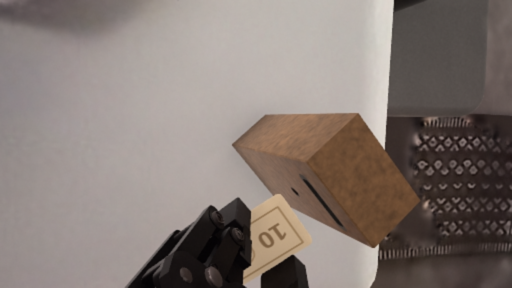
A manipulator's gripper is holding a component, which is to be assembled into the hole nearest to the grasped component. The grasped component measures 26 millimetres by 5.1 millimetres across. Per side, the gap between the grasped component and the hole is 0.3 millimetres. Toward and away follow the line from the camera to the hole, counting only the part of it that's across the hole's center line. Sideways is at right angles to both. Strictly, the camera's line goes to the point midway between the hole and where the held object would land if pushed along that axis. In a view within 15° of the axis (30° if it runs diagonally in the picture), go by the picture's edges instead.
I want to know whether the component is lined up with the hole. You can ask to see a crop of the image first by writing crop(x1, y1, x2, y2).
crop(210, 138, 360, 288)
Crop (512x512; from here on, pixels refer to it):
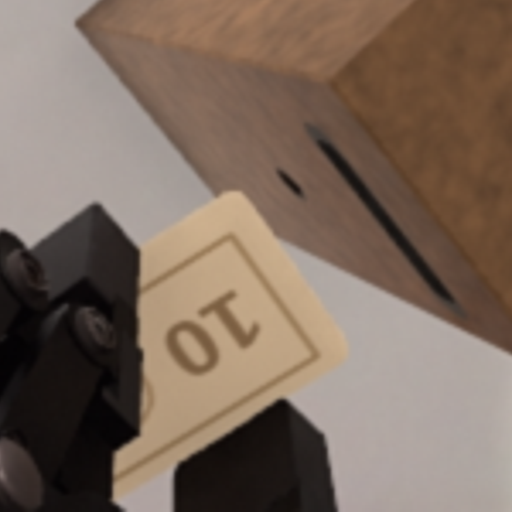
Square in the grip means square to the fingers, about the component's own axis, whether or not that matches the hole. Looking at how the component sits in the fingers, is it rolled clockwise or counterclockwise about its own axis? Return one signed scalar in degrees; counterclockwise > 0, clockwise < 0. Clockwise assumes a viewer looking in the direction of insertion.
1.7
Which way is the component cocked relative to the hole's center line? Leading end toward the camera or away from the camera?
toward
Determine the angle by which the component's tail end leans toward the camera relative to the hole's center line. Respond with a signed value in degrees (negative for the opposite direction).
-16.2
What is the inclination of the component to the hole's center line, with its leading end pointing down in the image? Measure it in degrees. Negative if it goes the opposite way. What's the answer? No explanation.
12.0
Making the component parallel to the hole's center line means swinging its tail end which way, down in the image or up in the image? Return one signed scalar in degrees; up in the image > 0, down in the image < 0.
-12.0
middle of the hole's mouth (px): (386, 222)
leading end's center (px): (298, 270)
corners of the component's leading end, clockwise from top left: (238, 180), (350, 339), (357, 359), (242, 197)
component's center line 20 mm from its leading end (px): (157, 357)
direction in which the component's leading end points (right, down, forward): [0.83, -0.54, -0.11]
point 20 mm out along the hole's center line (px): (267, 338)
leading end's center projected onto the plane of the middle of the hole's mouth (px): (368, 202)
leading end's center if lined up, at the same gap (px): (316, 291)
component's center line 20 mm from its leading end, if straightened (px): (174, 389)
